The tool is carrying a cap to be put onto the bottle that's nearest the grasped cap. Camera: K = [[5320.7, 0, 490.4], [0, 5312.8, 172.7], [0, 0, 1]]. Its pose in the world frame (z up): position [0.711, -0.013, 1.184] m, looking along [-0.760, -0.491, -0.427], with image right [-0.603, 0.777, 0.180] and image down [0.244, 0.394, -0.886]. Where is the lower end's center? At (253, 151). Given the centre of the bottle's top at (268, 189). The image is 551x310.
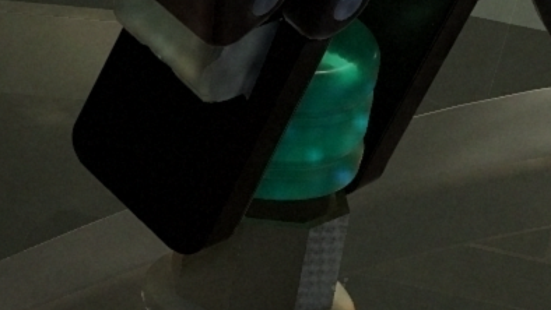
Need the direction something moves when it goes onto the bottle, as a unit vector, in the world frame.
[0.00, 0.00, -1.00]

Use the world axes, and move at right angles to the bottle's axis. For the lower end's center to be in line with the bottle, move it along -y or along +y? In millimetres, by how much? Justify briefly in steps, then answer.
Move right ≈ 2.6 mm, along [-0.58, 0.81, 0.00]
Move to the far side ≈ 2.1 mm, along [-0.81, -0.58, 0.00]
y: 2.6 × 0.81 + 2.1 × -0.58 = 0.9 mm
So: +y, 0.9 mm

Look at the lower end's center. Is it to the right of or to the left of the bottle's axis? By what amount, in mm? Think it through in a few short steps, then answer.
Lower end at (253, 151), bottle at (268, 189)
Gap along the axis ≈ 5.7 mm
Pushed straight on, it lands at (246, 193)
Its miss has a component of 21.5 px left
Scale that way ≈ 8.2 px/mm
Offset = 21.5 / 8.2 = 2.6 mm
So: left, 2.6 mm

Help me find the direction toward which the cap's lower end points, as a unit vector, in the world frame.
[0.00, -0.02, -1.00]

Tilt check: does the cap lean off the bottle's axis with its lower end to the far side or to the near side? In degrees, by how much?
far side, 1°

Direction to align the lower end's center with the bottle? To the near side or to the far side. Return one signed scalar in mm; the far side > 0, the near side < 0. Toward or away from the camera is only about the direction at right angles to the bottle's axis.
+2.1

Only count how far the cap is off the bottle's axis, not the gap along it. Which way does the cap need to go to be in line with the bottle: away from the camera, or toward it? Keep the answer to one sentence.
It needs to go away from the camera.

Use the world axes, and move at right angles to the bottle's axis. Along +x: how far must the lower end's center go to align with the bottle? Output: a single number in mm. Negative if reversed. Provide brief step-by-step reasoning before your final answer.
Move right ≈ 2.6 mm, along [-0.58, 0.81, 0.00]
Move to the far side ≈ 2.1 mm, along [-0.81, -0.58, 0.00]
x: 2.6 × -0.58 + 2.1 × -0.81 = -3.2 mm
So: -3.2
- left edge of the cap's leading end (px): (149, 130)
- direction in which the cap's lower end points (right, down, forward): [-0.20, 0.88, 0.44]
